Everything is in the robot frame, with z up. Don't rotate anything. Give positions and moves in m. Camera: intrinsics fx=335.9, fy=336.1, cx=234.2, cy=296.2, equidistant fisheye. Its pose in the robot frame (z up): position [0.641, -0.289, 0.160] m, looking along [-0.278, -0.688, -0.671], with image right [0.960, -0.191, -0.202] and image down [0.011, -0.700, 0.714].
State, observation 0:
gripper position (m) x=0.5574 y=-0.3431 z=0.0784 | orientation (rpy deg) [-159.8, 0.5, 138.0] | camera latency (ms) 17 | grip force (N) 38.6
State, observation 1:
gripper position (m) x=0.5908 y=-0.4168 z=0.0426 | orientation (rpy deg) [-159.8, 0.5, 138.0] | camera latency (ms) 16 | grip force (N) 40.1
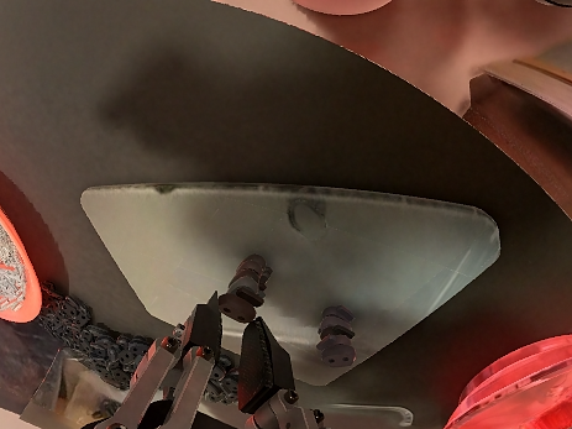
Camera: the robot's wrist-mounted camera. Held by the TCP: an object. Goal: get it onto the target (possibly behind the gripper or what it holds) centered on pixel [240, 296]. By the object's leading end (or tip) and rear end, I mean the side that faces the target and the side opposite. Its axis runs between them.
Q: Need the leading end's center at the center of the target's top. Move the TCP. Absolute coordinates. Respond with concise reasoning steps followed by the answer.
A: Now at x=0.5908 y=-0.4168 z=0.0426
Move by x=-0.0005 y=-0.0024 z=-0.0070
x: 0.5908 - 0.0005 = 0.5903
y: -0.4168 - 0.0024 = -0.4192
z: 0.0426 - 0.0070 = 0.0356
Answer: x=0.5903 y=-0.4192 z=0.0356
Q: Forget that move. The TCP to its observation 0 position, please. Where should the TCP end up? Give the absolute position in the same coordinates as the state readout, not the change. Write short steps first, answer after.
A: Now at x=0.5908 y=-0.4168 z=0.0426
Move by x=-0.0334 y=0.0737 z=0.0358
x: 0.5908 - 0.0334 = 0.5574
y: -0.4168 + 0.0737 = -0.3431
z: 0.0426 + 0.0358 = 0.0784
Answer: x=0.5574 y=-0.3431 z=0.0784
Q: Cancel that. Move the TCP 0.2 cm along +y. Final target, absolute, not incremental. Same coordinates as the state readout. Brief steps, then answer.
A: Now at x=0.5908 y=-0.4168 z=0.0426
Move by x=0.0000 y=0.0020 z=0.0000
x: 0.5908 + 0.0000 = 0.5908
y: -0.4168 + 0.0020 = -0.4148
z: 0.0426 + 0.0000 = 0.0426
Answer: x=0.5908 y=-0.4148 z=0.0426
